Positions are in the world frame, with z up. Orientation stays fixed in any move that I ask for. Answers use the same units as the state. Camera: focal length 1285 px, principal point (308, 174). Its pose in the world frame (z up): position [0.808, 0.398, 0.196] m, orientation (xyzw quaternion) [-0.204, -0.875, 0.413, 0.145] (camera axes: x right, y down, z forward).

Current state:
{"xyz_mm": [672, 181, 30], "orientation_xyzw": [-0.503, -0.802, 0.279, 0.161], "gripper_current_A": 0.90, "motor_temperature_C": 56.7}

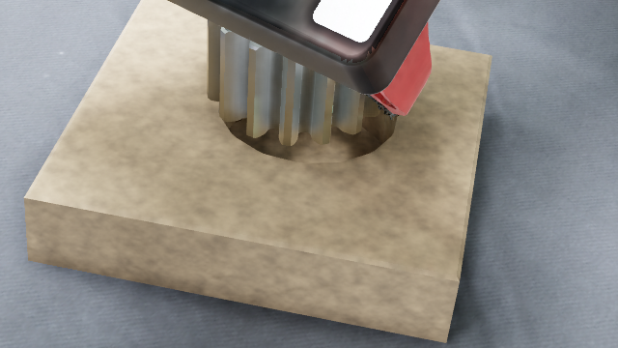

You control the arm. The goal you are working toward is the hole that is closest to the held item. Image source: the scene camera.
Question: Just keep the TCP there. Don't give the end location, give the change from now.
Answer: [0, 0, 0]

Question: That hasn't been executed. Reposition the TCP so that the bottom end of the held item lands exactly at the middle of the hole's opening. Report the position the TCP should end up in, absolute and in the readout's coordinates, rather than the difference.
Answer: [670, 184, 26]
